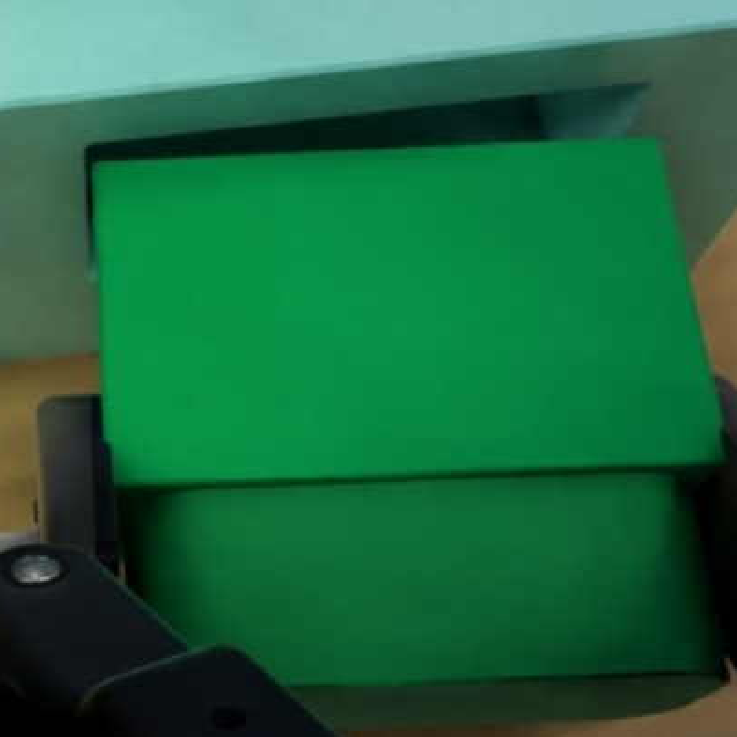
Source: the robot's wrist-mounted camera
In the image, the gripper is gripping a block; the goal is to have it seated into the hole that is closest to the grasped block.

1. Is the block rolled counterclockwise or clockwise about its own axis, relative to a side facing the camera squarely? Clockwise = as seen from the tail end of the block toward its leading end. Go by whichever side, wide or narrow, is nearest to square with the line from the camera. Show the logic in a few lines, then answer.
Across its leading end, its midline runs from x=95, y=225 to x=618, y=202
Square to the camera, that would run from x=100, y=247 to x=628, y=178
So it's rolled about 11° clockwise
=> Clockwise
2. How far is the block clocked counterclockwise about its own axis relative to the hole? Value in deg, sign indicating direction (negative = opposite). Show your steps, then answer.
Across its leading end, its midline runs from x=95, y=225 to x=618, y=202
Matched to the hole, that would run from x=94, y=223 to x=617, y=204
So it's rolled about 1° counterclockwise
=> 1
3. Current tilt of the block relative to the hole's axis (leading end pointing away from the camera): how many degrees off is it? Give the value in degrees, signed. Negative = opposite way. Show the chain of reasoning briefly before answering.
If it were straight, the block would be seen about 62° from end-on
It's seen about 63° from end-on
Its tail end leans 63 - 62 = 1° away from the camera, so its leading end points toward the camera
=> -1
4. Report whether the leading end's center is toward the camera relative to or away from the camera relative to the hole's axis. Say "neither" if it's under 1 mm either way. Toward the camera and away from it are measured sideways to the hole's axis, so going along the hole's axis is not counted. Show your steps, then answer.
Leading end at x=355, y=214, hole at x=350, y=189
Gap along the axis ≈ 3.7 mm
Pushed straight in, it lands at x=349, y=188
Its miss has a component of 1.1 px toward the camera
Scale that way ≈ 3.99 px/mm
Offset = 1.1 / 3.99 = 0.3 mm
=> neither
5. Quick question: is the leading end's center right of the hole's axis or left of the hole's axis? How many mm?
Left, 0.1 mm
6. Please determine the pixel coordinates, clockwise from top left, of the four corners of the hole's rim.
x=84, y=144, x=654, y=80, x=573, y=226, x=89, y=282
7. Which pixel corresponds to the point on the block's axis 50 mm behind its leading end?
x=407, y=627
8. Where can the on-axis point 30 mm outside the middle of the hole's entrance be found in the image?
x=403, y=413
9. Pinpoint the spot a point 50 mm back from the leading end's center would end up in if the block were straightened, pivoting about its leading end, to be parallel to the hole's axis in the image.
x=452, y=619
